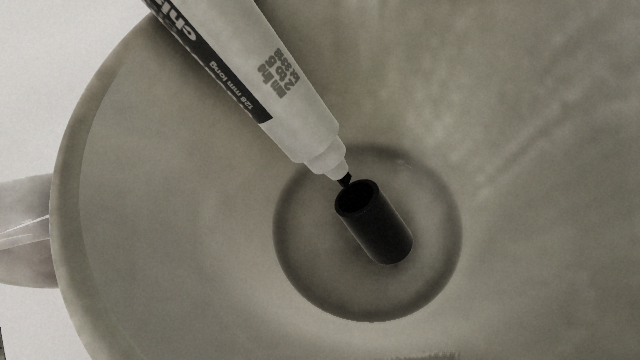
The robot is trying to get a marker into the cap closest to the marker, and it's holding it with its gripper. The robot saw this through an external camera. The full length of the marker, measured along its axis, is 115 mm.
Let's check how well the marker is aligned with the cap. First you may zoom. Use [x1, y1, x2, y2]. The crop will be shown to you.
[250, 90, 400, 240]
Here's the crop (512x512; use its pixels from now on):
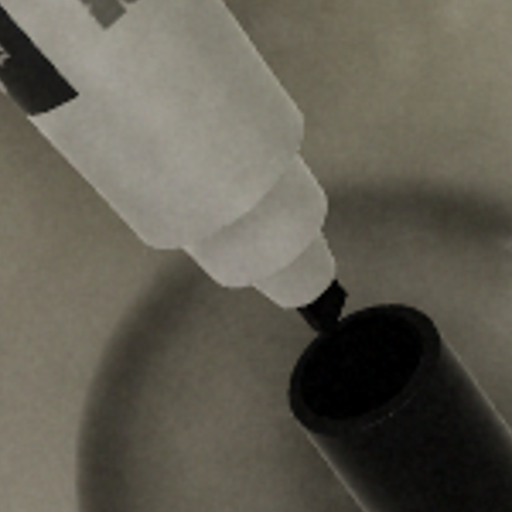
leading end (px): (333, 323)
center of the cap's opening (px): (359, 365)
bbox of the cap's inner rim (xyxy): [300, 315, 423, 419]
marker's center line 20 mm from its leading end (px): (211, 174)
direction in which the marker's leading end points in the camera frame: [0.56, 0.62, 0.54]
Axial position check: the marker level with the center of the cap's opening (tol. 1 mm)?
no
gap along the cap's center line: 6.4 mm
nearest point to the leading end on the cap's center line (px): (330, 323)
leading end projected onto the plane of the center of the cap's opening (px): (362, 365)
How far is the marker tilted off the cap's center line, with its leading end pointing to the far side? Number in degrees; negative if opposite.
0
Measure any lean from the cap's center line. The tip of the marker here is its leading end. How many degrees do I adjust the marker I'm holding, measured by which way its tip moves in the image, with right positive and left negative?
-3°
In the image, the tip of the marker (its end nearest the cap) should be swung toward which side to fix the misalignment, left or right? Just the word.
left
